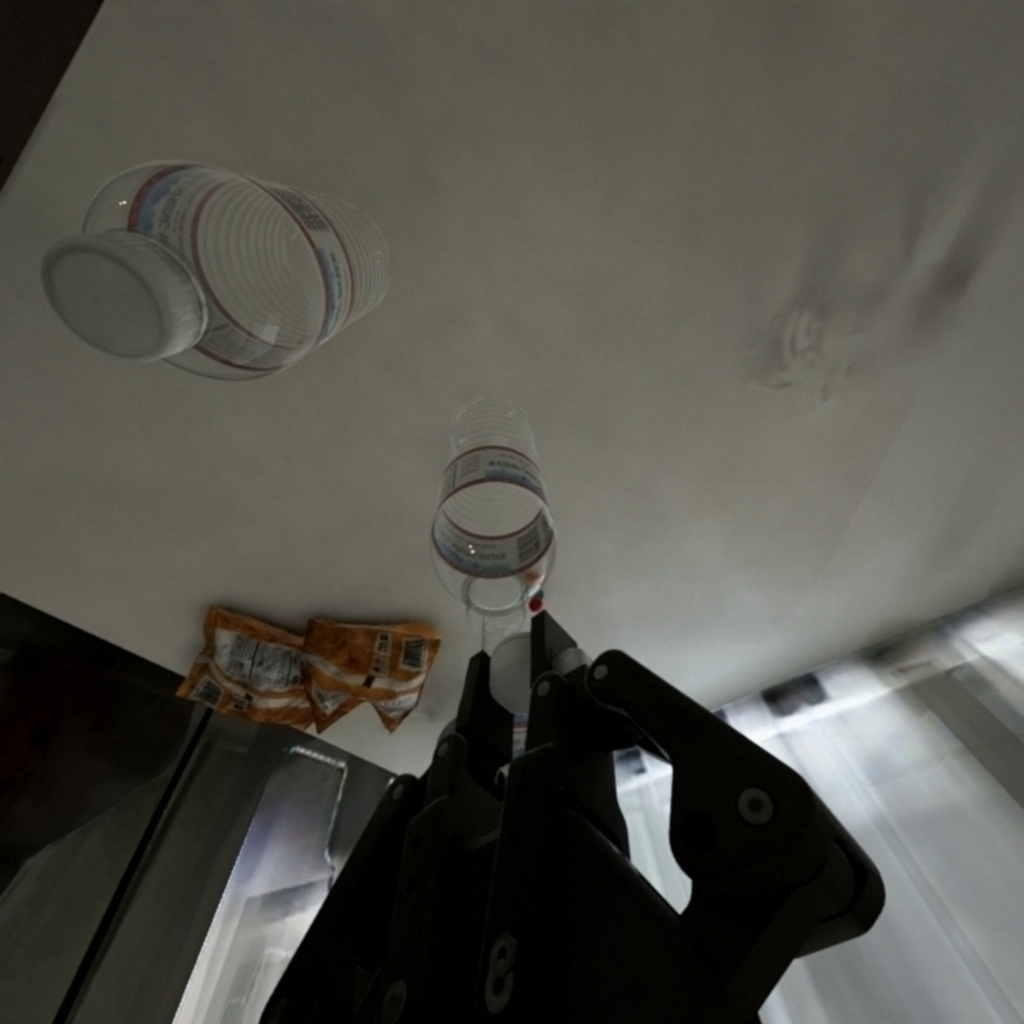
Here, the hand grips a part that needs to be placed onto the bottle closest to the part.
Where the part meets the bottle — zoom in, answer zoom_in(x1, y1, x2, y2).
zoom_in(400, 520, 630, 750)
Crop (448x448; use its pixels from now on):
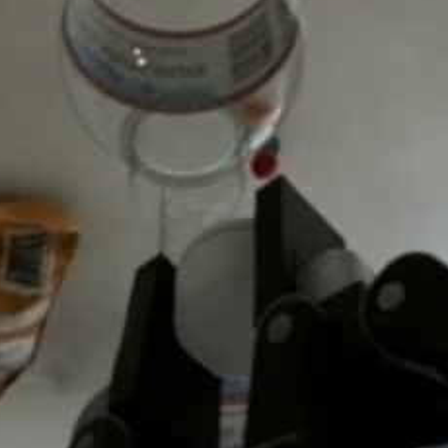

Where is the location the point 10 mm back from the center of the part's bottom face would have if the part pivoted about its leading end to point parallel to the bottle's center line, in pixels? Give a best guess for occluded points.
(249, 317)

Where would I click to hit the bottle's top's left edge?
(118, 148)

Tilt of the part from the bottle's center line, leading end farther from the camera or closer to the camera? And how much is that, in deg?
Farther, 11°

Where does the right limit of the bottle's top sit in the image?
(252, 139)

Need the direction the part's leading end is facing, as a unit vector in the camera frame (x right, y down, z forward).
[0.01, -0.39, 0.92]

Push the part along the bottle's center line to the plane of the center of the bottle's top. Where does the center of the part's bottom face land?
(236, 179)

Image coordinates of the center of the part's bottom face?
(245, 273)

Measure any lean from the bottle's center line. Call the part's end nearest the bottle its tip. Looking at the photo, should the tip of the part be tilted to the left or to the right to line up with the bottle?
To the left.

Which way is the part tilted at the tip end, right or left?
Right

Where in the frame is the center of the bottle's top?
(185, 143)

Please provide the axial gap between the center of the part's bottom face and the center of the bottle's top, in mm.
26 mm

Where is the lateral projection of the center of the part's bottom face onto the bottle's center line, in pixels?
(188, 237)

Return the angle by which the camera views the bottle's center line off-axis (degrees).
45°

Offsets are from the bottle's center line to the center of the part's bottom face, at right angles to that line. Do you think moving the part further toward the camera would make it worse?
No

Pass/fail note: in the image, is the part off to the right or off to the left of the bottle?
Off to the right

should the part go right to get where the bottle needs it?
no
